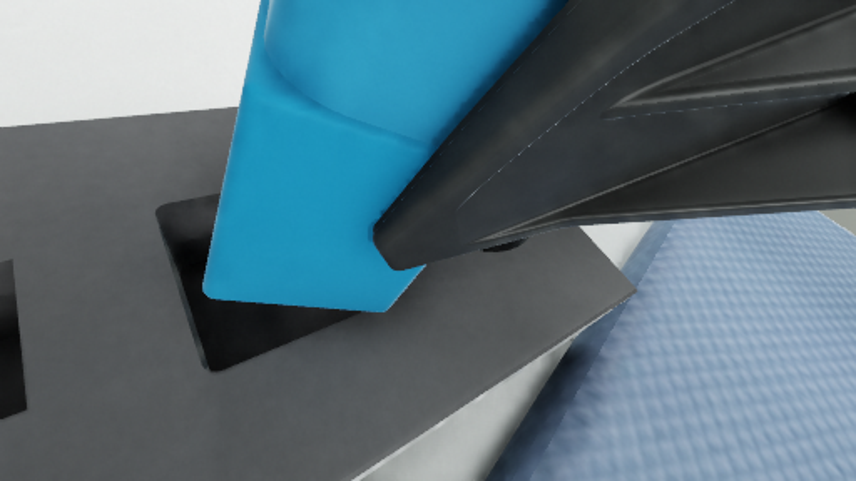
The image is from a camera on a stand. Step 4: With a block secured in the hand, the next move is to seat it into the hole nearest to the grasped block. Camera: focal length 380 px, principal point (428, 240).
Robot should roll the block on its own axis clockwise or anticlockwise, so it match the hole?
anticlockwise
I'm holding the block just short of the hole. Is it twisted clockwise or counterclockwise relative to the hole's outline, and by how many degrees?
Clockwise, 23 degrees.
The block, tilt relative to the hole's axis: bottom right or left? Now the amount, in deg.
Left, 12 degrees
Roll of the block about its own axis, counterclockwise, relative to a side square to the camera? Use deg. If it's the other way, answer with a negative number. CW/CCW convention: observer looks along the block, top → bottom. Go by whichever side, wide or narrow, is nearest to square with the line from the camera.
+17
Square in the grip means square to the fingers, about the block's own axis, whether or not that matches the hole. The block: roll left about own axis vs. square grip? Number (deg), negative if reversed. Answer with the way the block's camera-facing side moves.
+15
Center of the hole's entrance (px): (281, 251)
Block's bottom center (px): (307, 233)
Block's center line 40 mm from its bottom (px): (389, 53)
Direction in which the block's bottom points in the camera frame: [-0.48, 0.58, 0.66]
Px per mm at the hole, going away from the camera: 4.0
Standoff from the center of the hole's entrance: 5.7 mm
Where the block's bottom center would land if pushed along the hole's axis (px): (306, 250)
